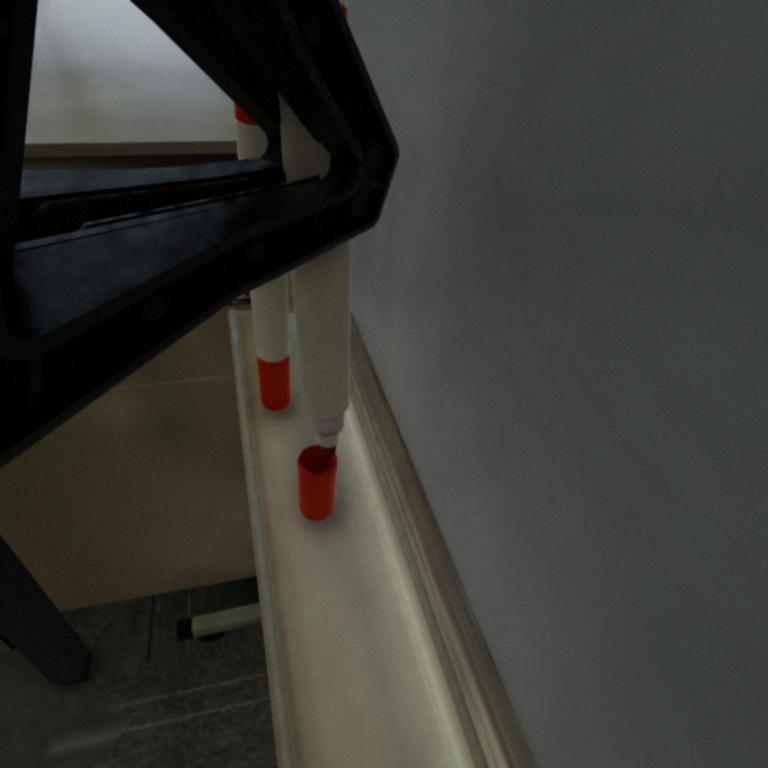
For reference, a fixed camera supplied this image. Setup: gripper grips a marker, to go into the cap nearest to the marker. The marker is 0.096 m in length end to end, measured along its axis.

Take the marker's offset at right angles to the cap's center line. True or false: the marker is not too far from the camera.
True
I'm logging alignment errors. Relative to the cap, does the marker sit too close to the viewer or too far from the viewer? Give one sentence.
It sits too close to the viewer.
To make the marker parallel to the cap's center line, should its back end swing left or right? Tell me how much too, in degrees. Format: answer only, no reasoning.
right, 1.2 degrees
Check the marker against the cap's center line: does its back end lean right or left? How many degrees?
left, 1.2 degrees
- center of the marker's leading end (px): (328, 459)
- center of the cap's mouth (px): (317, 459)
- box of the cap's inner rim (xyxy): [300, 446, 334, 472]
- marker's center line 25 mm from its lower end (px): (325, 387)
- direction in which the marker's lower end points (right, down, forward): [-0.04, 0.74, 0.67]
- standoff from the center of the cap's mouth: 3.7 mm
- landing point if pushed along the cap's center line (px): (328, 468)
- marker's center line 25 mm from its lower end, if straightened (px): (328, 388)
